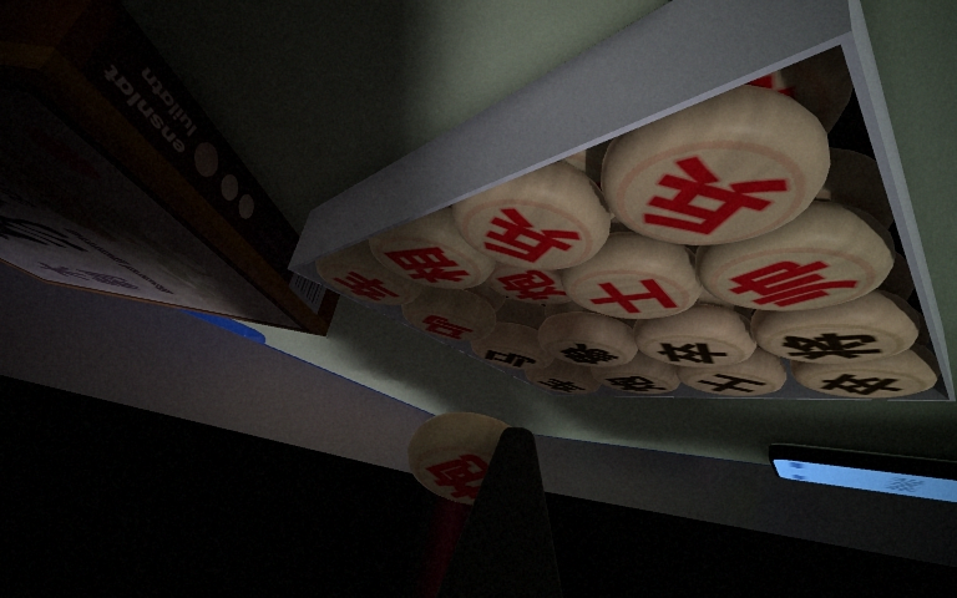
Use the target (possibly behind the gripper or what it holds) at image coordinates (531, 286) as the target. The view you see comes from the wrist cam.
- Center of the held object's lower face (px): (474, 444)
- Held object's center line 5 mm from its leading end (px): (470, 465)
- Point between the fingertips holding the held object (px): (517, 443)
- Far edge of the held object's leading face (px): (470, 474)
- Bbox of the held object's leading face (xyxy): [417, 407, 532, 476]
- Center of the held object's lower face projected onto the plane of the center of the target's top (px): (507, 282)
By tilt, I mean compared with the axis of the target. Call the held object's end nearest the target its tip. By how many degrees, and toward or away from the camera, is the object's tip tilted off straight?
27 degrees, away from the camera.
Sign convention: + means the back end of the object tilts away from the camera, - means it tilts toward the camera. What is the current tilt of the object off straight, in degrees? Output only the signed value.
-27
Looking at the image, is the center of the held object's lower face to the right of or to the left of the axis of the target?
Left
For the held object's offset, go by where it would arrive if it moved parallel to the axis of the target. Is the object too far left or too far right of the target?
left
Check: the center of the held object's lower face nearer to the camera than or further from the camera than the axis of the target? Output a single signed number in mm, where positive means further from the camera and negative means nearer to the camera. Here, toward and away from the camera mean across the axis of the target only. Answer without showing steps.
0.3
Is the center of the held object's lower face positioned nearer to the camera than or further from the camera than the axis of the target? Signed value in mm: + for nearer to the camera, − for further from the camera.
-0.3
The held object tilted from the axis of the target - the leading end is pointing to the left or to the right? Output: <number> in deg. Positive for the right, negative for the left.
-1
